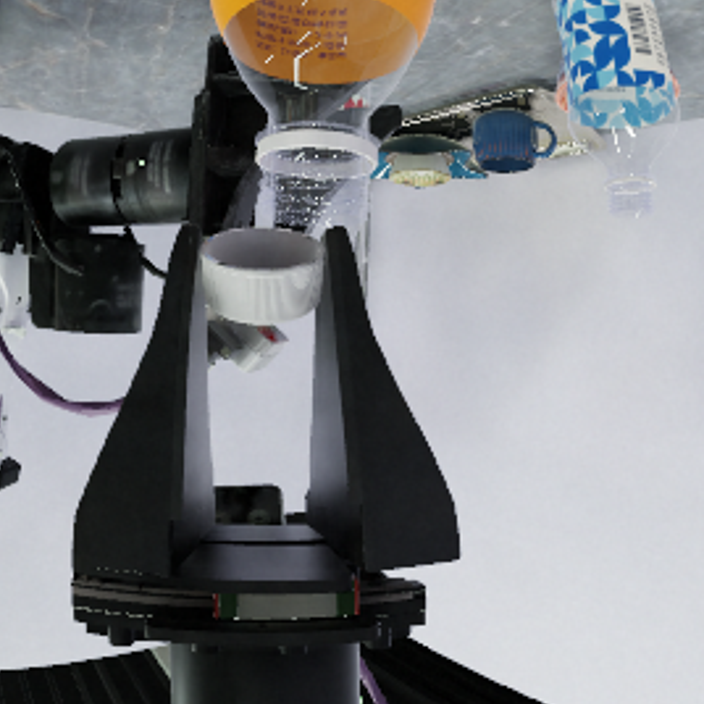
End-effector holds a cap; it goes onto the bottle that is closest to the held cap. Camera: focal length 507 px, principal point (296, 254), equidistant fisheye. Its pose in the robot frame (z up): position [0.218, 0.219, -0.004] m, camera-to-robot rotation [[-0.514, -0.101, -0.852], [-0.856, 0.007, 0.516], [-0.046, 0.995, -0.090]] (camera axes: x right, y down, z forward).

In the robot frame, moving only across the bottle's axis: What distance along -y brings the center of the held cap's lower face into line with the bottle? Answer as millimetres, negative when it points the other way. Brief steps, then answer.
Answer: Move right ≈ 12.3 mm, along [-0.53, -0.85, 0.00]
Move farther from the camera ≈ -1.6 mm, along [-0.85, 0.53, 0.00]
y: 12.3 × -0.85 + -1.6 × 0.53 = -11.3 mm
So: 11.3
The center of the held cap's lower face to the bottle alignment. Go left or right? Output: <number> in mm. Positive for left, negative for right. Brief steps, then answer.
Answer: Leading end at (262, 246), bottle at (315, 219)
Gap along the axis ≈ 7.0 mm
Pushed straight on, it lands at (264, 218)
Its miss has a component of 50.7 px left
Scale that way ≈ 4.11 px/mm
Offset = 50.7 / 4.11 = 12.3 mm
So: -12.3
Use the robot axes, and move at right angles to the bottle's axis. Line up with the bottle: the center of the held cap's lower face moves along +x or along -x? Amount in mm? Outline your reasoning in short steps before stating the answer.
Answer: Move right ≈ 12.3 mm, along [-0.53, -0.85, 0.00]
Move farther from the camera ≈ -1.6 mm, along [-0.85, 0.53, 0.00]
x: 12.3 × -0.53 + -1.6 × -0.85 = -5.2 mm
So: -x, 5.2 mm
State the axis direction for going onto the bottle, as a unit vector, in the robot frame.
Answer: [0.00, 0.00, -1.00]
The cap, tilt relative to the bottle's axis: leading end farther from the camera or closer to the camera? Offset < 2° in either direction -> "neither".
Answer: Closer
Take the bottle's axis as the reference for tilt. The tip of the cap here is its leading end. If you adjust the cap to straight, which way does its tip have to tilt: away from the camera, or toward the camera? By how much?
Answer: Away from the camera, 27 degrees
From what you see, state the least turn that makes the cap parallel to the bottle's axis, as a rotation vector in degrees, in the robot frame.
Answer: [14, 23, 0]
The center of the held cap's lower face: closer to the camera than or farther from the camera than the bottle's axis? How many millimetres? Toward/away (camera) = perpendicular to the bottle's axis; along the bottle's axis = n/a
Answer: Unclear from this view: somewhere between 11.0 mm closer and 5.0 mm farther. I'd look again from closer, or from another side.
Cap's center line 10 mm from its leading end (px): (262, 284)
